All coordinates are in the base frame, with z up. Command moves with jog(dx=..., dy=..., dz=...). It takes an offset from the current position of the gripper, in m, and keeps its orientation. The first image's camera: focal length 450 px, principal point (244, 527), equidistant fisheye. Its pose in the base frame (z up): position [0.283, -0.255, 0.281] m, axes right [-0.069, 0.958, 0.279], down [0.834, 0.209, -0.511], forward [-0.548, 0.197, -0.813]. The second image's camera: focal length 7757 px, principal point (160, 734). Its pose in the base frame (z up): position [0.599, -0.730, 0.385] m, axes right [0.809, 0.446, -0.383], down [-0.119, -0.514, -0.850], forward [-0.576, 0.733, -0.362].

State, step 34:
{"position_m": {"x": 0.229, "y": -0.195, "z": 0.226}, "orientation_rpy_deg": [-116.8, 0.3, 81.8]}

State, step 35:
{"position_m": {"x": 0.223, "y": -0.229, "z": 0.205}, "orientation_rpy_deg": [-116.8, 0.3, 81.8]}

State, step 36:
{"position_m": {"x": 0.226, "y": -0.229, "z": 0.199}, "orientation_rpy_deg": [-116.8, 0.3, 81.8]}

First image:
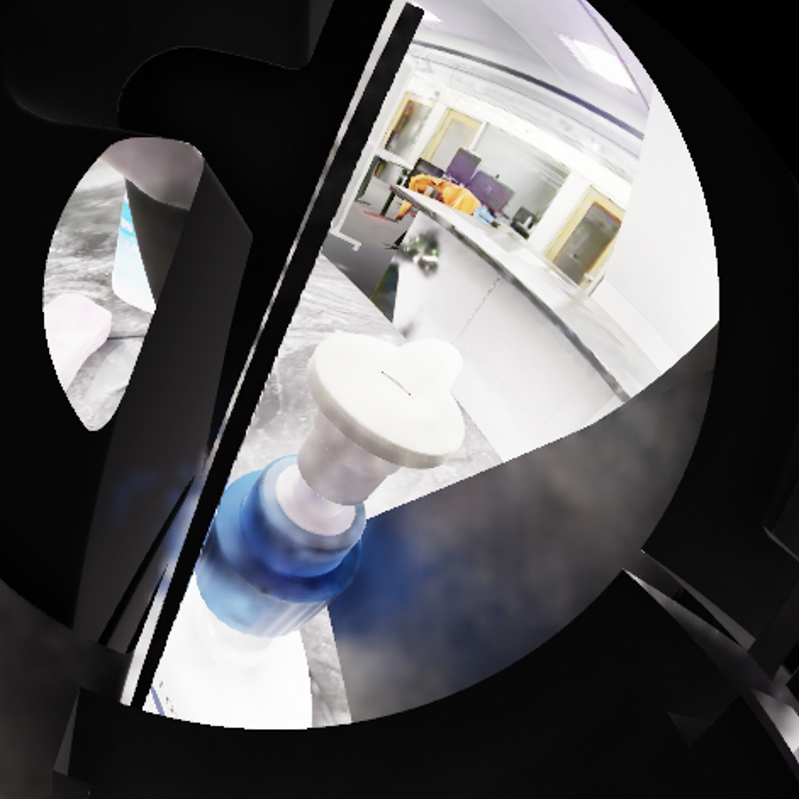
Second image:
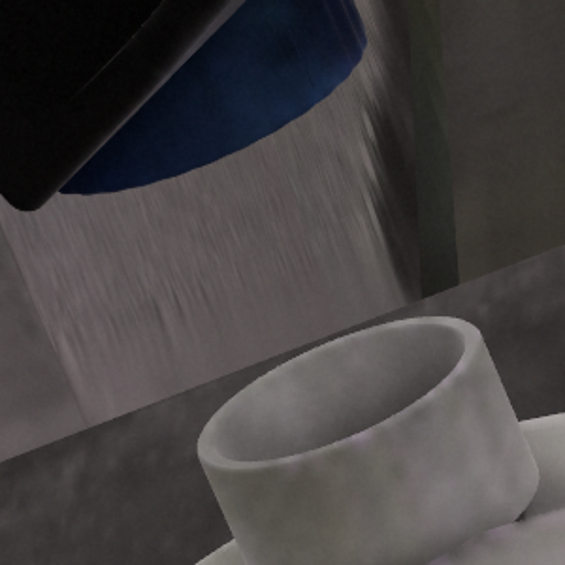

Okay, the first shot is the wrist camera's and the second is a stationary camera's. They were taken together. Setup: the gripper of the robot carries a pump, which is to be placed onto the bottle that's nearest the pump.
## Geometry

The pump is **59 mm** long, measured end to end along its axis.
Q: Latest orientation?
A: [-116.8, 0.3, 81.8]
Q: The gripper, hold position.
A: jog(dx=0.000, dy=0.000, dz=0.000)
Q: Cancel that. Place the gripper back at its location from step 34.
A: jog(dx=0.003, dy=0.034, dz=0.027)
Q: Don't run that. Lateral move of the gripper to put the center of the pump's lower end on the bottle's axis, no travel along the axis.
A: jog(dx=-0.003, dy=0.006, dz=0.000)
